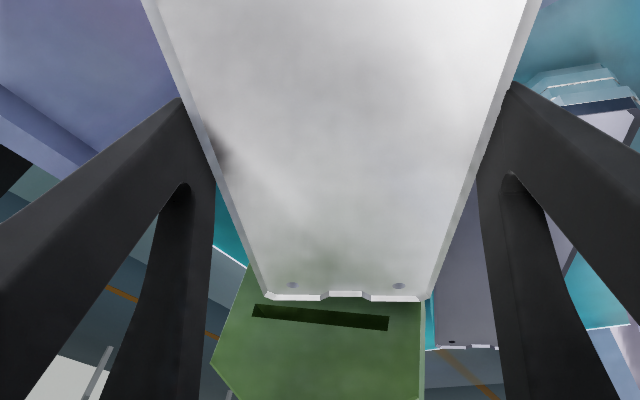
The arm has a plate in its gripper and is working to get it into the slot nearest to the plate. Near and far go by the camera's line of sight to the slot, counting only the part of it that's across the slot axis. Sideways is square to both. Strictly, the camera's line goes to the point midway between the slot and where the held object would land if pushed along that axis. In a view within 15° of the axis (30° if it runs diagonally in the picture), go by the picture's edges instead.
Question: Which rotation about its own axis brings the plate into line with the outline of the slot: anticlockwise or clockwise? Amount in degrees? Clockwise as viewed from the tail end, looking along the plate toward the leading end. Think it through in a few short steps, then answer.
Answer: Across its leading end, its midline runs from (269, 294) to (424, 295)
Matched to the slot, that would run from (272, 282) to (425, 308)
So it's rolled about 10° anticlockwise
Answer: Clockwise, 10 deg
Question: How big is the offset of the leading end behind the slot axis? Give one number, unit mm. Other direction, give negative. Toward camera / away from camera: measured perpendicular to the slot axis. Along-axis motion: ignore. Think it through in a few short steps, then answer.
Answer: Leading end at (345, 294), slot at (316, 316)
Gap along the axis ≈ 17.1 mm
Pushed straight in, it lands at (355, 317)
Its miss has a component of 20.4 px toward the viewer
Scale that way ≈ 2.58 px/mm
Offset = 20.4 / 2.58 = 7.9 mm
Answer: -7.9
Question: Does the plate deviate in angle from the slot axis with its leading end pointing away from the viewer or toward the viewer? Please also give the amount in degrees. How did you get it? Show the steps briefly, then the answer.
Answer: Leading end at (345, 294)
50 mm back along its center line: (342, 187)
If it were straight, that would be at (299, 187)
The difference has a component of 17.4 px toward the viewer
At about 3.2 px/mm, that's 17.4 / 3.2 = 5.4 mm
Its tail end leans asin(5.4 / 50) = 6° that way, so its leading end points away from the viewer
Answer: Away, 6 deg
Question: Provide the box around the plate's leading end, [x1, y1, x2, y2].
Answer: [269, 287, 426, 302]
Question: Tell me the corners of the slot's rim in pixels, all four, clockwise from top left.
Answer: (255, 303), (389, 316), (388, 331), (250, 316)
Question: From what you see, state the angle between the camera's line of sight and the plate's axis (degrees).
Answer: 26 deg
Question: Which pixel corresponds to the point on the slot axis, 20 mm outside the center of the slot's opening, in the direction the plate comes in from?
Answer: (300, 290)
